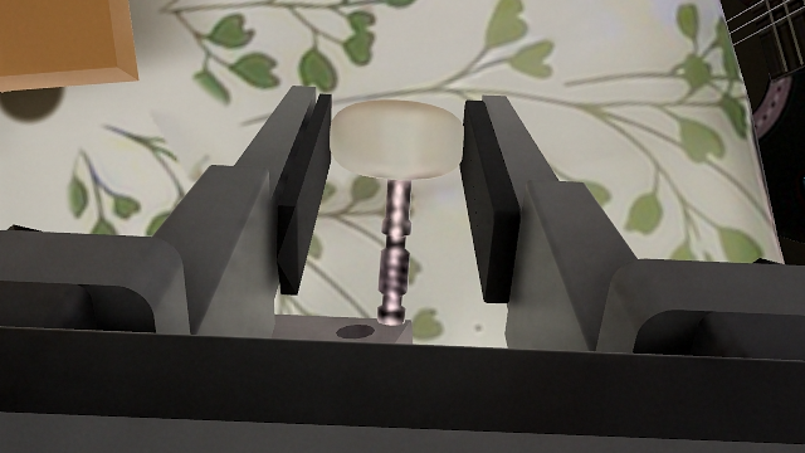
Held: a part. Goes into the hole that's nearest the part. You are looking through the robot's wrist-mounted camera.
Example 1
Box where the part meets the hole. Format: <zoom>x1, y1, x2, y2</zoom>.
<zoom>230, 130, 510, 410</zoom>
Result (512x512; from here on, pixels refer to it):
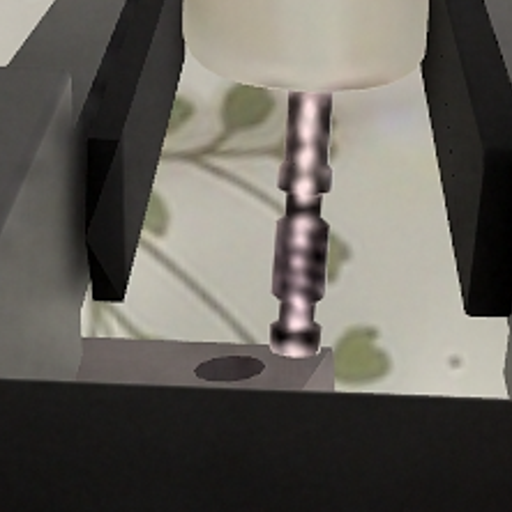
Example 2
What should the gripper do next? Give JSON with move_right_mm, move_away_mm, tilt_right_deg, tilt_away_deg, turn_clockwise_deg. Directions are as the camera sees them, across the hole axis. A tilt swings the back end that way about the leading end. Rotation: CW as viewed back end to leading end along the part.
{"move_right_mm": -6.7, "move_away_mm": 5.8, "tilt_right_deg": -6, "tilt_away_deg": -4, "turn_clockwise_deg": 0}
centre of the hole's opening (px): x=229, y=368
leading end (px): x=294, y=349
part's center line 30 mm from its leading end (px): x=311, y=47
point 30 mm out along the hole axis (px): x=209, y=83
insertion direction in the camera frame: [0.05, 0.97, 0.23]
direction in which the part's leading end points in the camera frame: [-0.05, 0.99, 0.16]
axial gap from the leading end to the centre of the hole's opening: 4 mm
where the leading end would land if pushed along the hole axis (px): x=297, y=384
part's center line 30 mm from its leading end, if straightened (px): x=277, y=49
